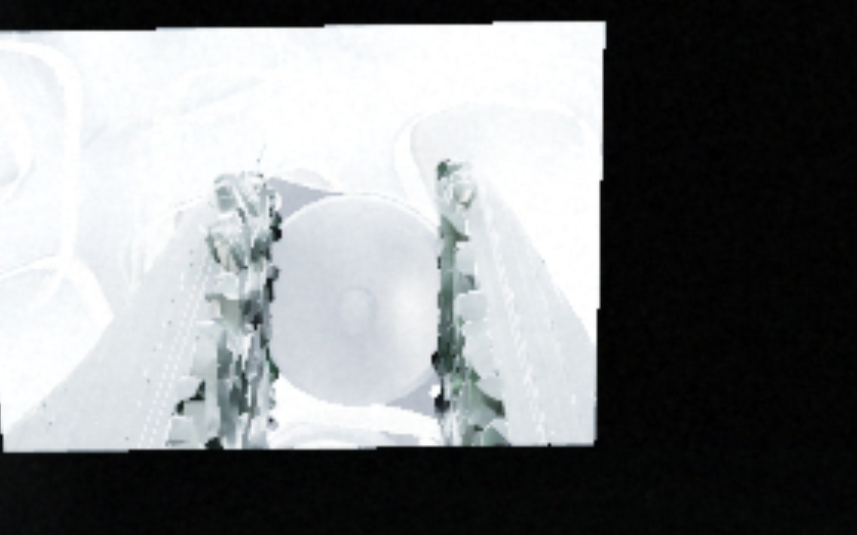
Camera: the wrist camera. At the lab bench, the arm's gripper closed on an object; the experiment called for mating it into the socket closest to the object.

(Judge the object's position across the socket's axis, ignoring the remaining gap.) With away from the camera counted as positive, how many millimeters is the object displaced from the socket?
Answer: 4 mm
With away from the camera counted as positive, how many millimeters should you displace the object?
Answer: -4 mm
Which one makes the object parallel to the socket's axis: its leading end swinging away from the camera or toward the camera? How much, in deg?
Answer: Toward, 9°
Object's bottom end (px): [356, 293]
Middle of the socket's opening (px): [365, 229]
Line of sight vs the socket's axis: 17°
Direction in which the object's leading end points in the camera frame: [0.00, -0.09, 1.00]
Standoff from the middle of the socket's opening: 6 mm
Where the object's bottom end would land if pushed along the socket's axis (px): [362, 274]
